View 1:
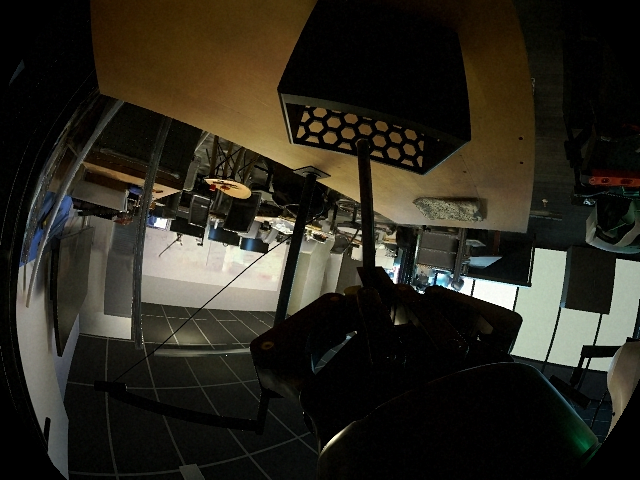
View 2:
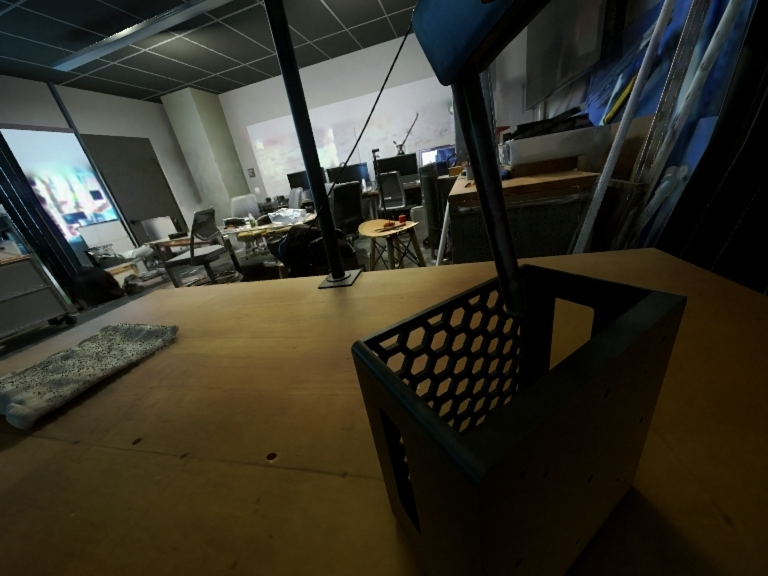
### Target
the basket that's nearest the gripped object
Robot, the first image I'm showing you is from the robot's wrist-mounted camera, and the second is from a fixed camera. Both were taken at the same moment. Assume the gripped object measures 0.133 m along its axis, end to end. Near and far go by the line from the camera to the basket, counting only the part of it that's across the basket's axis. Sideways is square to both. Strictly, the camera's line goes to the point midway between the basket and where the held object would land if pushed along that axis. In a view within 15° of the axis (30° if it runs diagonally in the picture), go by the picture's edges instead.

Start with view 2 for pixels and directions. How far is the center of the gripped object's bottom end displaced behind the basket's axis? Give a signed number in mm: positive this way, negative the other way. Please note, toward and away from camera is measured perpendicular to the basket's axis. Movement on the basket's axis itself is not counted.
1.8
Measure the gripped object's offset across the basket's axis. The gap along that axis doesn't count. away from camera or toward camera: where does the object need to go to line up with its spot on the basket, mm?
toward camera, 1.8 mm
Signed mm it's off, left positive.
-3.9 mm
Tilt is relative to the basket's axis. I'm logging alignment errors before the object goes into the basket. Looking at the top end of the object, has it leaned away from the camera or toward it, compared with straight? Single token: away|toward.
toward
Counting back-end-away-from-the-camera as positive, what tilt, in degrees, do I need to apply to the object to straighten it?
9.7 degrees
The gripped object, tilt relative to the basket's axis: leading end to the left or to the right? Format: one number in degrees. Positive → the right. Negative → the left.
10.2
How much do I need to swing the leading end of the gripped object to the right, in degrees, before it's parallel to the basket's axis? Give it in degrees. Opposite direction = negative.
-10.2
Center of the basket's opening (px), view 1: (367, 141)
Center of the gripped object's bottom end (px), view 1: (362, 141)
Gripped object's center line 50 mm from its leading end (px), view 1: (366, 204)
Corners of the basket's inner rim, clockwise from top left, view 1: (285, 102), (457, 146), (423, 174), (293, 143)
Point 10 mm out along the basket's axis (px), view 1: (365, 152)
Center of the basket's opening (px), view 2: (507, 316)
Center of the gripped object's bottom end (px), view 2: (517, 311)
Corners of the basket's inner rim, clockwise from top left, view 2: (362, 342), (527, 265), (654, 291), (462, 438)
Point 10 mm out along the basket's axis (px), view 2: (507, 297)
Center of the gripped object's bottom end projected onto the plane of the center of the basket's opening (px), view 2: (516, 315)
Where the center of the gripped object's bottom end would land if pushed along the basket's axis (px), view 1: (362, 138)
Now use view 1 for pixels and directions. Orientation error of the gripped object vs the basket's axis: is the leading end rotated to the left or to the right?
Left
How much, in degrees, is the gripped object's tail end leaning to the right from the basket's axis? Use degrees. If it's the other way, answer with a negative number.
13.4
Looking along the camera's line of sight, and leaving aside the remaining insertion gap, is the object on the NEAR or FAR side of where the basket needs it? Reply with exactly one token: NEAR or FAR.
NEAR
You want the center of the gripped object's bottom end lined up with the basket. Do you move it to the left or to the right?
Right
